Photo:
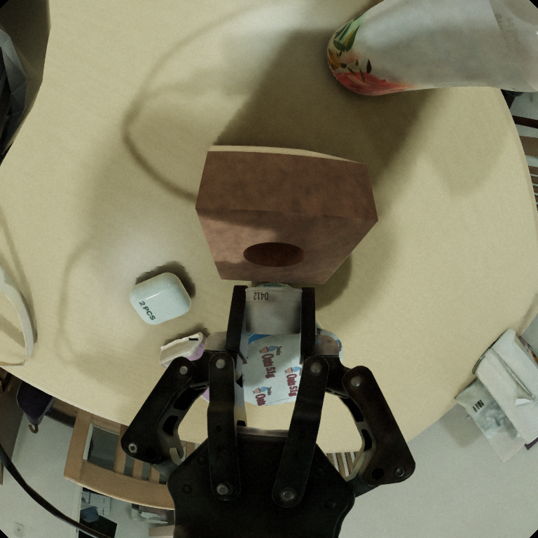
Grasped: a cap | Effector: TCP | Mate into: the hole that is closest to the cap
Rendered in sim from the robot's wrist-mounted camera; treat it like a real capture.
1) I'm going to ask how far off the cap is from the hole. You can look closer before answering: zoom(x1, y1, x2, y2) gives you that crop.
zoom(190, 210, 340, 360)
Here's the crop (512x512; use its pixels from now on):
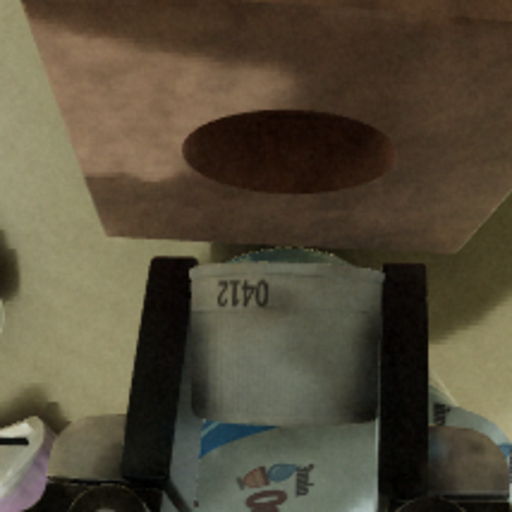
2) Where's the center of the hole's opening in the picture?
(289, 156)
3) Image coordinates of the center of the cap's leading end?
(289, 274)
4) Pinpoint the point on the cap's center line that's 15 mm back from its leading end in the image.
(286, 367)
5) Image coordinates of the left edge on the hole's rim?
(182, 154)
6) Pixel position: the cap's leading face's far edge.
(289, 283)
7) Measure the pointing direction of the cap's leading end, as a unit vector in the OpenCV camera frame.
[0.03, -0.98, 0.19]
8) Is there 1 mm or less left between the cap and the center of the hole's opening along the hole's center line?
No
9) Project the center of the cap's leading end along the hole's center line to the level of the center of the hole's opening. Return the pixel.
(291, 181)
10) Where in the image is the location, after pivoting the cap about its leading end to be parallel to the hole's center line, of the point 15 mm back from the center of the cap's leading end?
(286, 366)
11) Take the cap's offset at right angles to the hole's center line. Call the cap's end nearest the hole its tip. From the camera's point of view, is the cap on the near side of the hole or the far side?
The far side.
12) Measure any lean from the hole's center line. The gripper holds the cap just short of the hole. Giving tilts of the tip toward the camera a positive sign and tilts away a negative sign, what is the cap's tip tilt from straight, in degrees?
+9°
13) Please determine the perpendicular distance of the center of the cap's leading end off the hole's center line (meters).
0.0107
